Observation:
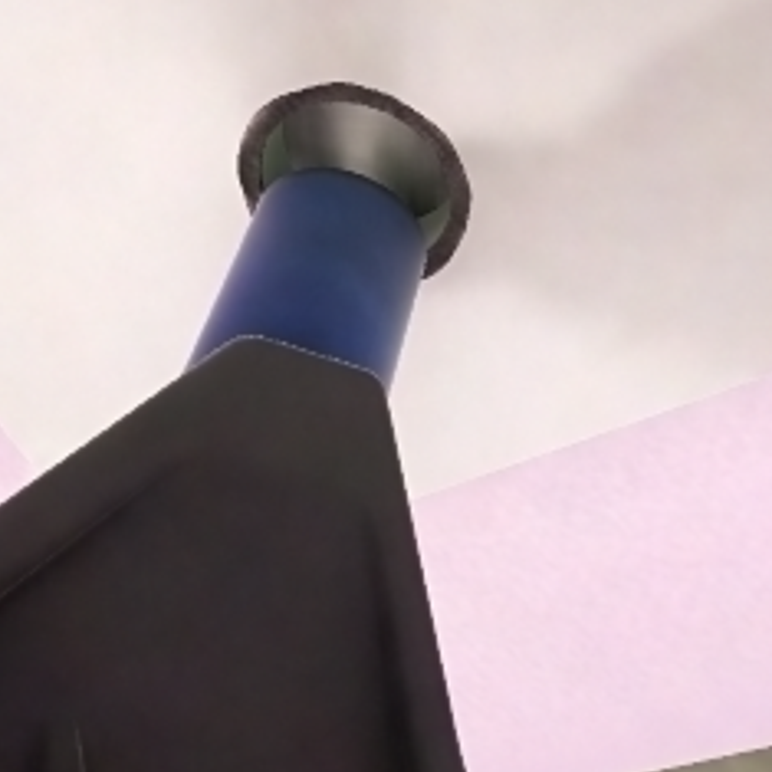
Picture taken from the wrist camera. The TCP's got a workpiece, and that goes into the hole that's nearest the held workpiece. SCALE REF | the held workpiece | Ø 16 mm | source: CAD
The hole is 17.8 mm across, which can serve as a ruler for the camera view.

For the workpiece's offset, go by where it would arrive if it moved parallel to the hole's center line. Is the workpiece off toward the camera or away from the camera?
away from the camera
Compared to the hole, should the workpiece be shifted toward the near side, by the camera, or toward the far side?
Toward the near side, 3.2 mm.
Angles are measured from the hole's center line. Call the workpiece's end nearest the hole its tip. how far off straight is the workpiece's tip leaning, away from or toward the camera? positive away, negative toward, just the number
-5°
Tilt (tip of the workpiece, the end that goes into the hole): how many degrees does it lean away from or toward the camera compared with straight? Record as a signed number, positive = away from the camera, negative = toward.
-5°
